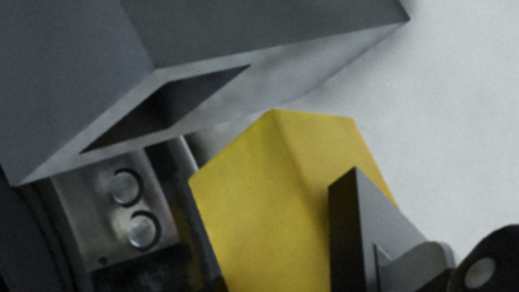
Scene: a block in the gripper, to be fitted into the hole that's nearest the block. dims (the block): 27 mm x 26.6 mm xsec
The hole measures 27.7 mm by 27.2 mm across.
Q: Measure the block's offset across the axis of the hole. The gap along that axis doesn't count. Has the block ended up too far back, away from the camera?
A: Yes
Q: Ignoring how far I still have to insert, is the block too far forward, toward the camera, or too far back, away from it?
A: It's too far back.
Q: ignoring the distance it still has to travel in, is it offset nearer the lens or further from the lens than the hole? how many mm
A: further from the lens, 11 mm
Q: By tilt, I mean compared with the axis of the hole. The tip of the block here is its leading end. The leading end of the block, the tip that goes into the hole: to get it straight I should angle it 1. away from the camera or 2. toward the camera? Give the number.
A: 2
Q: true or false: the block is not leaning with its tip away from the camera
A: false
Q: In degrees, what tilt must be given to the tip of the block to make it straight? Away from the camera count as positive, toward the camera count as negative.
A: -15°
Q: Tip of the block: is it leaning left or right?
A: Right.
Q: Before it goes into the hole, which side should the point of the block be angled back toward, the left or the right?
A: It should be angled back toward the left.
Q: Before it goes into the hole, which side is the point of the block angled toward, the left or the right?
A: It's angled toward the right.
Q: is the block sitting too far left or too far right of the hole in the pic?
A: too far right
